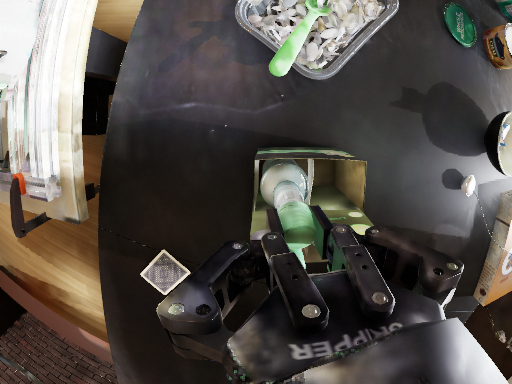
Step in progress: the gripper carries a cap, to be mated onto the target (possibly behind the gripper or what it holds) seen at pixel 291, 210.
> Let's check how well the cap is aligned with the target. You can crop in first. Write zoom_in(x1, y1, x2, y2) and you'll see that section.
zoom_in(230, 170, 330, 270)
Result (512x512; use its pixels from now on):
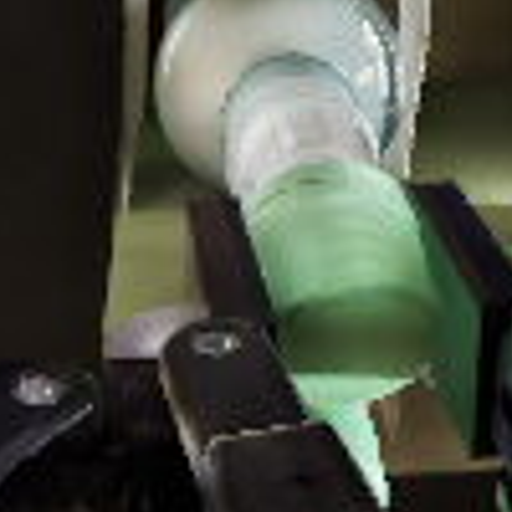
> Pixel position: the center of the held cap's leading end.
(320, 226)
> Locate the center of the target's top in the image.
(315, 209)
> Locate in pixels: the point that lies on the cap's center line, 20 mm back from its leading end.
(347, 336)
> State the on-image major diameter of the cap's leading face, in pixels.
179 px
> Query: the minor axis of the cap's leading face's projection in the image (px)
123 px
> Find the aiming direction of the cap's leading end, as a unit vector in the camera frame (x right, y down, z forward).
[-0.07, -0.64, 0.77]
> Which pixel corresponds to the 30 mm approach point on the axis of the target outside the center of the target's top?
(339, 296)
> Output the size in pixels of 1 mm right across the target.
6.8
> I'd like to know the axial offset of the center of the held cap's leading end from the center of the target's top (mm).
10.8 mm
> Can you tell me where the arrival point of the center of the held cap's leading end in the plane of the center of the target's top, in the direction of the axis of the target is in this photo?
(312, 198)
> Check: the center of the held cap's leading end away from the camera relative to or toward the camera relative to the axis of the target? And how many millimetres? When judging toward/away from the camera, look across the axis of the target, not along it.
toward, 1.7 mm
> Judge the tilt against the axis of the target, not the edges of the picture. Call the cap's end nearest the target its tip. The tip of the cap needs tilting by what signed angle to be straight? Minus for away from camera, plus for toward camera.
-23.5°
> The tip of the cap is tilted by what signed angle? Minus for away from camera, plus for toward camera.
+23.5°
